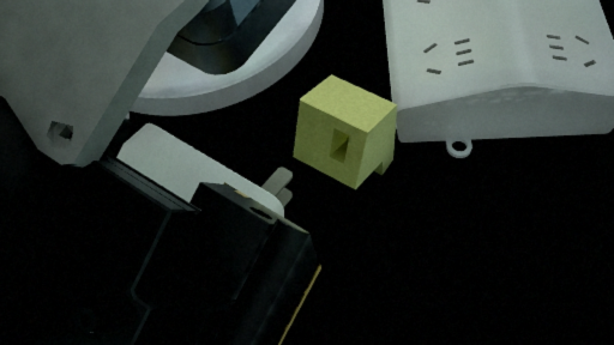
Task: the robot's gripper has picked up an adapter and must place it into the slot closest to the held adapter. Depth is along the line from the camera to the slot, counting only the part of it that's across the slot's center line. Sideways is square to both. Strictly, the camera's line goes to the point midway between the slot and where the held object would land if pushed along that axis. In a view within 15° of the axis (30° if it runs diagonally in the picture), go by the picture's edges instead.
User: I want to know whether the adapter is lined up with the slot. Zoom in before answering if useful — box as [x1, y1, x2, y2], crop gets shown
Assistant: [240, 100, 370, 230]
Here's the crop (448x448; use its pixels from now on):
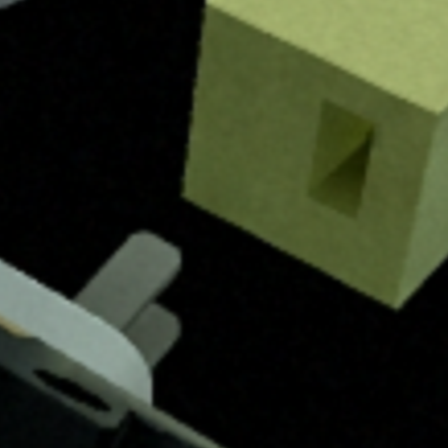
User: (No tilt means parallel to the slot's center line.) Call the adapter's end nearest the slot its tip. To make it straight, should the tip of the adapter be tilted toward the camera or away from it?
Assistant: The tip should be tilted 10.4° away from the camera.
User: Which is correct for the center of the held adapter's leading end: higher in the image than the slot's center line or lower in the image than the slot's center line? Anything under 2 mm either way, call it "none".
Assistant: Higher
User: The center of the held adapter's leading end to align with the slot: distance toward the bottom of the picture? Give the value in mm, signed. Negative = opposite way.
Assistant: 3.7
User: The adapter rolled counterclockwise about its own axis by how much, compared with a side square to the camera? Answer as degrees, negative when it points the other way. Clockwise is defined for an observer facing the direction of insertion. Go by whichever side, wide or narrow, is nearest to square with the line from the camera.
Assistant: 22.7
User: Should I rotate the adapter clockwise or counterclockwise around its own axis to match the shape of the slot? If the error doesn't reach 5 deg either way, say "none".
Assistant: none
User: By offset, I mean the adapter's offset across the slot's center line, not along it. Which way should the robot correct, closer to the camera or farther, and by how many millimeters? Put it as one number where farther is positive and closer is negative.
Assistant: -2.4 mm
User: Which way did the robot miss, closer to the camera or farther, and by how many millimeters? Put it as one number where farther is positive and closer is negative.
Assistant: +2.4 mm
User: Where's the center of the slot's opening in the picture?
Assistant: (340, 160)
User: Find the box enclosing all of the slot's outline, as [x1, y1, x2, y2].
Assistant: [306, 97, 376, 221]
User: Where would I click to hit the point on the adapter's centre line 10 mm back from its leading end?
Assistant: (109, 340)
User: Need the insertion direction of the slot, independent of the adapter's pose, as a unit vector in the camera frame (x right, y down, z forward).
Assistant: [0.56, -0.51, 0.66]
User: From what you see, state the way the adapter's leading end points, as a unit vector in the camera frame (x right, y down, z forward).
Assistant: [0.56, -0.65, 0.51]
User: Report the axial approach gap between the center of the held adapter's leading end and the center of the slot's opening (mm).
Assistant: 30.4
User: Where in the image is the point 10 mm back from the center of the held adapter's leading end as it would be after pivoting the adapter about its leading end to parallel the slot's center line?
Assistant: (109, 327)
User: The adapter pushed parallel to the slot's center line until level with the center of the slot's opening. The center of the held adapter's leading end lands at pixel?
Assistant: (308, 147)
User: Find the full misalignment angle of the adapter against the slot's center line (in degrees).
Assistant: 11.9
